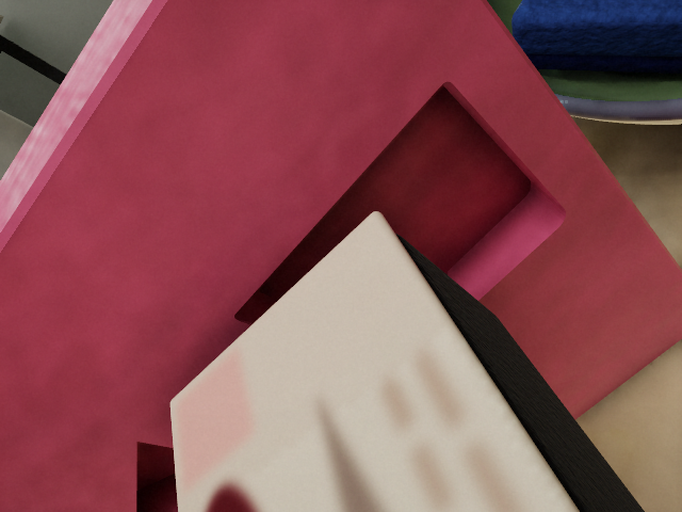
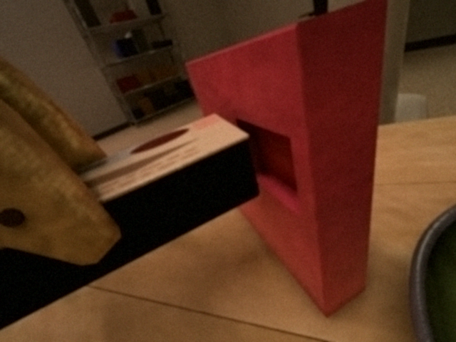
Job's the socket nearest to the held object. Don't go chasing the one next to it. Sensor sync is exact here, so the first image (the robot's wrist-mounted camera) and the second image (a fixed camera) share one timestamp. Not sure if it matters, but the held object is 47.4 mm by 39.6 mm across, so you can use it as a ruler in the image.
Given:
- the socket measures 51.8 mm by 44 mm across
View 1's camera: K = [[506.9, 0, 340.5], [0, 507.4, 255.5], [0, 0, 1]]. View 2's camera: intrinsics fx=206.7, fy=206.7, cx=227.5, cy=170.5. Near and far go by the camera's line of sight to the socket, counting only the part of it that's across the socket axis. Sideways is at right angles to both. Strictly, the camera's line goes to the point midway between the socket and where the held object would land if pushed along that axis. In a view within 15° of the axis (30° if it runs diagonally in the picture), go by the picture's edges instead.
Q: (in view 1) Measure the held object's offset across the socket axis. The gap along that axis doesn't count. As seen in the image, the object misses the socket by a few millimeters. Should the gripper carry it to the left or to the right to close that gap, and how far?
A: To the right, 18.9 mm

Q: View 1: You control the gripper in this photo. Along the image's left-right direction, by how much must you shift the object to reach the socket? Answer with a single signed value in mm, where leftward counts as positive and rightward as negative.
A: -18.9 mm

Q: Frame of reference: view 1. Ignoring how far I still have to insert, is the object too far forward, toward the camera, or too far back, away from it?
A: It's too far back.

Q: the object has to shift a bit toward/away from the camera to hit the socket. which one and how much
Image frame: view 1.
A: toward, 3.5 mm

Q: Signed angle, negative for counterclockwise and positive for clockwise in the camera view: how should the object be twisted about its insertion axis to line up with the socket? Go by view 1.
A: -4°
